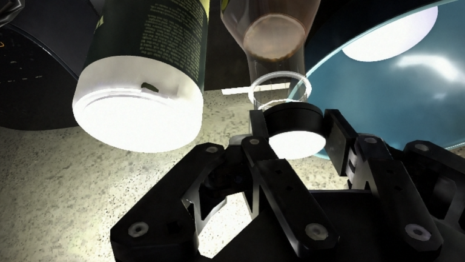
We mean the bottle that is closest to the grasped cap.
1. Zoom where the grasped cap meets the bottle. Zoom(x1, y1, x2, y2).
zoom(230, 70, 360, 200)
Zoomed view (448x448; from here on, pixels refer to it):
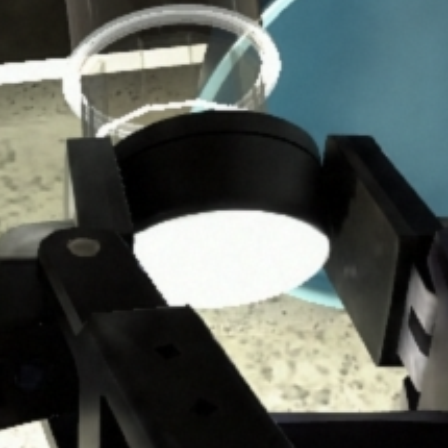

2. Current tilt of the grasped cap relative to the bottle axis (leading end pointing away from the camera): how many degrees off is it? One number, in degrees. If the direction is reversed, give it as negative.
1

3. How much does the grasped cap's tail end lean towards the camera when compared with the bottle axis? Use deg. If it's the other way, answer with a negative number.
1

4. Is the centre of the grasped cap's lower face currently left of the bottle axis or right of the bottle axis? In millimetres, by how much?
right, 4.6 mm

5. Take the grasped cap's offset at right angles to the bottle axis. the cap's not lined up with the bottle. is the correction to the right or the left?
to the left

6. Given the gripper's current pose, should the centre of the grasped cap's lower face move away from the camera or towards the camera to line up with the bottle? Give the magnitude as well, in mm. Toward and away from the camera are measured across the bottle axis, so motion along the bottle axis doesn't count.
towards, 1.7 mm

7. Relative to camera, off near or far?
Far

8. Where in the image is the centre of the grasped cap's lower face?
(205, 172)

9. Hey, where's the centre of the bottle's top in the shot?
(176, 155)

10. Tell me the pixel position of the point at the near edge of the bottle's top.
(169, 101)

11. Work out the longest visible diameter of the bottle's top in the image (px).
190 px

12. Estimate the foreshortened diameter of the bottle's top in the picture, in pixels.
100 px

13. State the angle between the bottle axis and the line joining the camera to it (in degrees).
58°

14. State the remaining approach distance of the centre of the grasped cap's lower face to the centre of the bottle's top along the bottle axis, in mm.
3.0 mm

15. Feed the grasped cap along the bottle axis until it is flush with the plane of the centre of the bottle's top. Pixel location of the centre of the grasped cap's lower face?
(203, 157)
